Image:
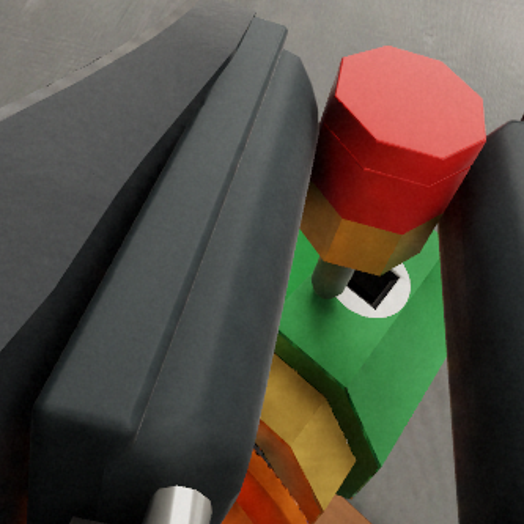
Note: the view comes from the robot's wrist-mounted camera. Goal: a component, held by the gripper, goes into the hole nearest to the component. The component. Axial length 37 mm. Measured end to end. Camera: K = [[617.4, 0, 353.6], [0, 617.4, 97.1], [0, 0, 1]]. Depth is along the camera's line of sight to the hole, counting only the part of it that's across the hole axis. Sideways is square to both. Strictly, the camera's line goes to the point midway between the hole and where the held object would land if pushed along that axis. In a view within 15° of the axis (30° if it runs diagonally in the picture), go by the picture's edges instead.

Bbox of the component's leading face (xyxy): [309, 274, 341, 303]

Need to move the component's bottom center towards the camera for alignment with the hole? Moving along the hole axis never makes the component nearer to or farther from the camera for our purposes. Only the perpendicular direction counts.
No
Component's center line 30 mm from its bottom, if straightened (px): (397, 142)
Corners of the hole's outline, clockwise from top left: (363, 249), (398, 277), (375, 306), (338, 276)
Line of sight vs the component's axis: 34 degrees

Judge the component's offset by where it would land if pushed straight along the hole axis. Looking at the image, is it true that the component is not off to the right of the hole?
Yes

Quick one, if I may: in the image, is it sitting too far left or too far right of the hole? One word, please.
left
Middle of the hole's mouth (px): (369, 276)

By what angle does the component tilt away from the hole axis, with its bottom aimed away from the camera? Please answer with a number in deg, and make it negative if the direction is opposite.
1
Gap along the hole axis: 0.6 mm
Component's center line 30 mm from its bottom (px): (391, 142)
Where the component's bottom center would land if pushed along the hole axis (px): (324, 291)

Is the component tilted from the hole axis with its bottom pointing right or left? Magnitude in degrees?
Right, 1 degree

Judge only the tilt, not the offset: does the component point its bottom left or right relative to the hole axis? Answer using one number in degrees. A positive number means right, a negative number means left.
1
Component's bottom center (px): (325, 288)
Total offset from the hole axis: 7.7 mm
